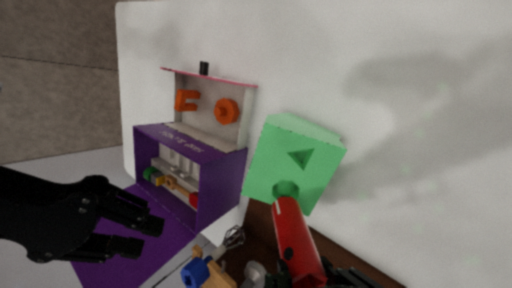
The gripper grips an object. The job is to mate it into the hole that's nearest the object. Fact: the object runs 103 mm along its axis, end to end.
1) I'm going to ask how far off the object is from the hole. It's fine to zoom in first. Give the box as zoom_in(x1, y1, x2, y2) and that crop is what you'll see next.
zoom_in(200, 108, 380, 288)
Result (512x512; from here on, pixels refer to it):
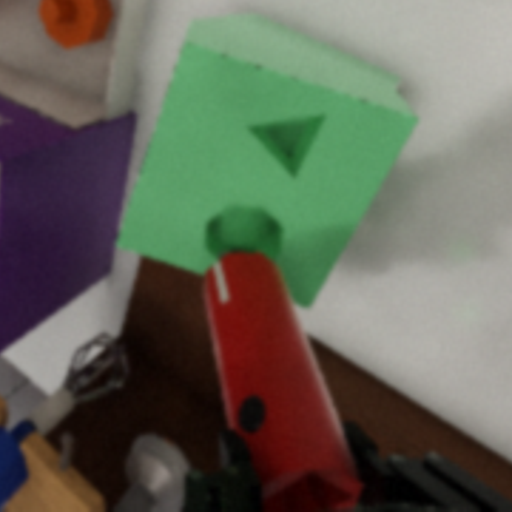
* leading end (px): [234, 256]
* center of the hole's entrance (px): [243, 238]
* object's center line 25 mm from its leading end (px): [246, 297]
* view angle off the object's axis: 45°
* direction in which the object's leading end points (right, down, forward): [-0.07, -0.44, 0.89]
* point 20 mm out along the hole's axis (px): [245, 266]
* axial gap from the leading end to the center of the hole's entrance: 2.6 mm
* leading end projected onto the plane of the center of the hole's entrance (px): [234, 253]
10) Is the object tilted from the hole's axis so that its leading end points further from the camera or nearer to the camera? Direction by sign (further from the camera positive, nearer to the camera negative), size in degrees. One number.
-5
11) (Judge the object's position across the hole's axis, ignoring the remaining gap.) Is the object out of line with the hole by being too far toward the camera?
No
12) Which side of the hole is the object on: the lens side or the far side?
the far side
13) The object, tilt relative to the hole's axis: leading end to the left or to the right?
left
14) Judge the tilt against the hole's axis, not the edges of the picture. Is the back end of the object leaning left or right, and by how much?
Right, 10°
